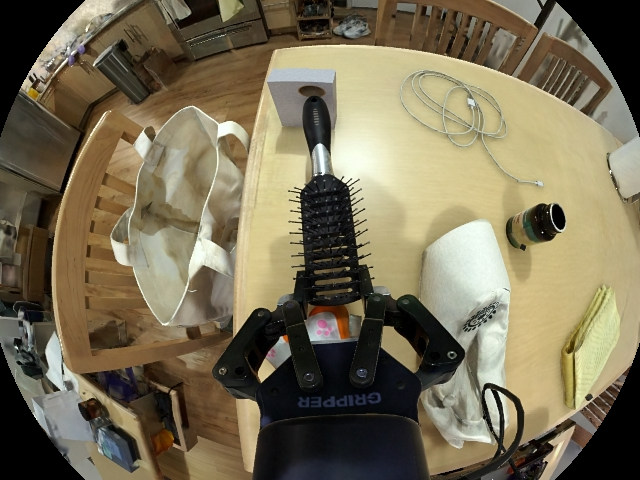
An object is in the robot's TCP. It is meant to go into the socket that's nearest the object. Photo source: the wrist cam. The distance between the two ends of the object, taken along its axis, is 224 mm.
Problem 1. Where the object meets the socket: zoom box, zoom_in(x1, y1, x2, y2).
zoom_in(270, 70, 370, 170)
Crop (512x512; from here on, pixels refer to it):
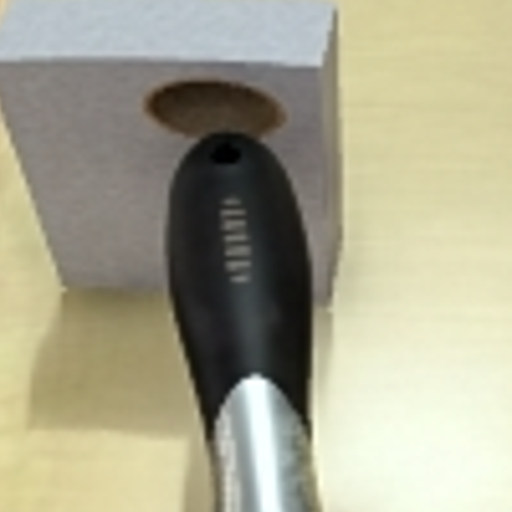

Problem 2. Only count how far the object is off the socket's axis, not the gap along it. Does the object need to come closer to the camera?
Yes.

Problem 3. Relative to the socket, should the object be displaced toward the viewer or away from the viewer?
Toward the viewer

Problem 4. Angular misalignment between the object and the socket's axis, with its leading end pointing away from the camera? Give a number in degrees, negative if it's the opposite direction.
4.7

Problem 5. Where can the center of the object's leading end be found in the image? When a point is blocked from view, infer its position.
(222, 135)

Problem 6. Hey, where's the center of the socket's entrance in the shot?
(213, 110)

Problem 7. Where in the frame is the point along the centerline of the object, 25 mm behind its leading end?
(233, 211)

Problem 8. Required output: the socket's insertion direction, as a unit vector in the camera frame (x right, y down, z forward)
[0.17, -0.97, 0.17]

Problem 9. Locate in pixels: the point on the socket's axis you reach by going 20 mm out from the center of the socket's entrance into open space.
(195, 170)

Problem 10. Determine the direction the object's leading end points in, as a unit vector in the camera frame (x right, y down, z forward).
[-0.11, -0.98, 0.19]

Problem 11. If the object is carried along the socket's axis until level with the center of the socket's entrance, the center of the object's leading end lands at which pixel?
(225, 124)

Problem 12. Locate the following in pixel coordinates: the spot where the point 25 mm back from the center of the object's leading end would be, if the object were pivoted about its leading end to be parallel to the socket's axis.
(201, 212)
